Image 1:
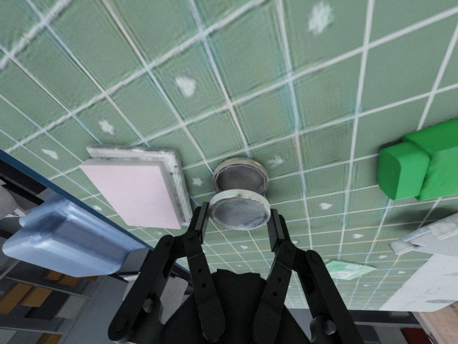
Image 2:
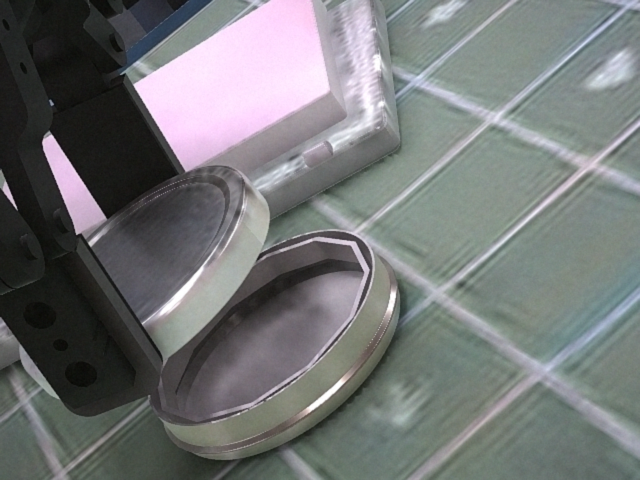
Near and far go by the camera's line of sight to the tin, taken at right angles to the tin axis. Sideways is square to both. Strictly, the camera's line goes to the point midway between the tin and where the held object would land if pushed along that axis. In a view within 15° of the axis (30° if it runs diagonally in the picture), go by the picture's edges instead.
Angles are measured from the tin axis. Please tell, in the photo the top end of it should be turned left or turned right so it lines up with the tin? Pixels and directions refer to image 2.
right
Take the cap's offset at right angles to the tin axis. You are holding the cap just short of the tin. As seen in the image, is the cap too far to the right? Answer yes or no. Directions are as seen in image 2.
No
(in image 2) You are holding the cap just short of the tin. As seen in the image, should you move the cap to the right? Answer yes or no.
Yes
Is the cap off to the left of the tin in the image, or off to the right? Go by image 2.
It's off to the left.
